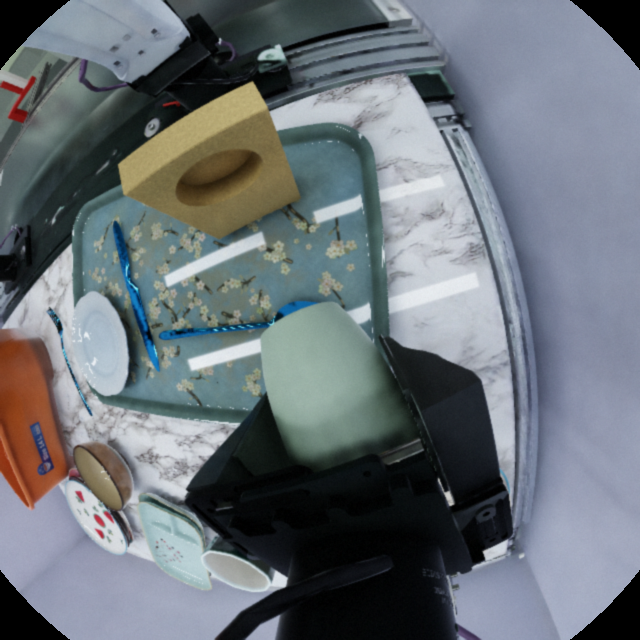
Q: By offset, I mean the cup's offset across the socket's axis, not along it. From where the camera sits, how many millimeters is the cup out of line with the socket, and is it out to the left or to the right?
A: 10.4 mm, to the right
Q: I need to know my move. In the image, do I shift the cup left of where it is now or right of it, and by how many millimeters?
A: Left of it, 10.4 mm
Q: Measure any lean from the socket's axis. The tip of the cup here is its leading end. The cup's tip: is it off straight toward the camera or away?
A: Away, by 16°.
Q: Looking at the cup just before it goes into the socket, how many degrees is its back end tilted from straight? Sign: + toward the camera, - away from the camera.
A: +16°
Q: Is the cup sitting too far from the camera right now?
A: No
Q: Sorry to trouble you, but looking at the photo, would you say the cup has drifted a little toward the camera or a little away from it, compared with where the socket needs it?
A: toward
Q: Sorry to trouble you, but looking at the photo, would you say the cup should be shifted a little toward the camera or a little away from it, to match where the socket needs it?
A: away
